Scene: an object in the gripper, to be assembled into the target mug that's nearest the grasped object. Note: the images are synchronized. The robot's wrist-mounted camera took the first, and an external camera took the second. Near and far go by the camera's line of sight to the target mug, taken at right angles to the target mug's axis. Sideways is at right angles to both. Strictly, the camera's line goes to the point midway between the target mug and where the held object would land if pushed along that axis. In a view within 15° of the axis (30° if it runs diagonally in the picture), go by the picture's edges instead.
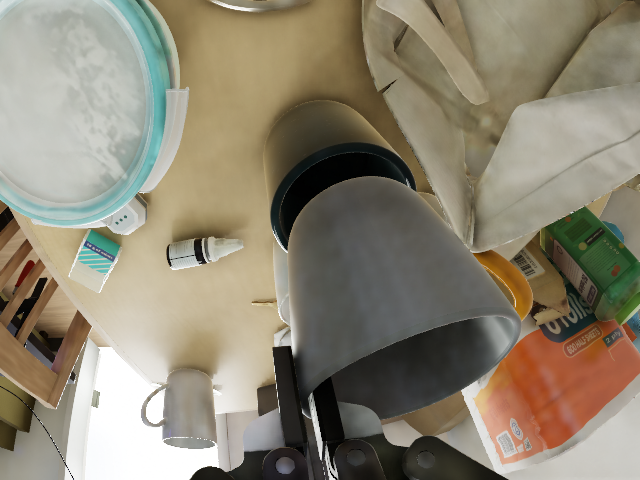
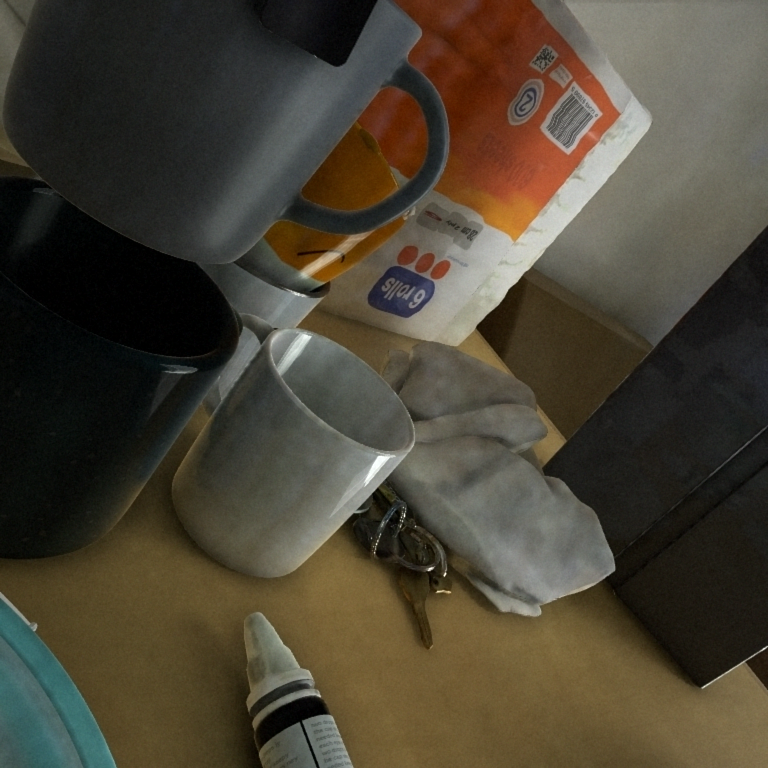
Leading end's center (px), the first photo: [359, 237]
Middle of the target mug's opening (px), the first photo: [347, 215]
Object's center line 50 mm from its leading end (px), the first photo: [390, 312]
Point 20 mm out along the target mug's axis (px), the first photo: [357, 236]
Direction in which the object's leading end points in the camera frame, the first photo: [-0.18, -0.65, 0.74]
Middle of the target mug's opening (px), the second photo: [114, 266]
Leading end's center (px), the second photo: [134, 184]
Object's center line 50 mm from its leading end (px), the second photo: [219, 34]
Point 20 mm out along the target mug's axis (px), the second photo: [142, 216]
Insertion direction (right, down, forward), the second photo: [-0.60, 0.71, 0.37]
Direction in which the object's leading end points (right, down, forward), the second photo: [-0.60, 0.71, 0.38]
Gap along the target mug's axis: 30 mm
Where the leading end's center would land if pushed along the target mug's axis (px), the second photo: [91, 260]
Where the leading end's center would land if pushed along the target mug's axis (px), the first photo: [345, 205]

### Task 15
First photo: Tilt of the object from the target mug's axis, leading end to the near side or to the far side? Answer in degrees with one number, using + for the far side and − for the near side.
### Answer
0

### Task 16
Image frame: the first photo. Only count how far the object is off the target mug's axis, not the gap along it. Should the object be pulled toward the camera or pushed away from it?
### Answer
pushed

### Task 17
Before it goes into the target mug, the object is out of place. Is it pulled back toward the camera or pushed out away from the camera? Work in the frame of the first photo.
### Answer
Pulled back

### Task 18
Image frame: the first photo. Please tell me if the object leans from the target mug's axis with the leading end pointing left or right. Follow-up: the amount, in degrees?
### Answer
Right, 1 degree

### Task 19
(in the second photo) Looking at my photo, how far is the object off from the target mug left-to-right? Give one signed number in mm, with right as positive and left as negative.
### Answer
-7 mm

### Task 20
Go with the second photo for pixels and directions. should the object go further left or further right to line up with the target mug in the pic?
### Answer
further right
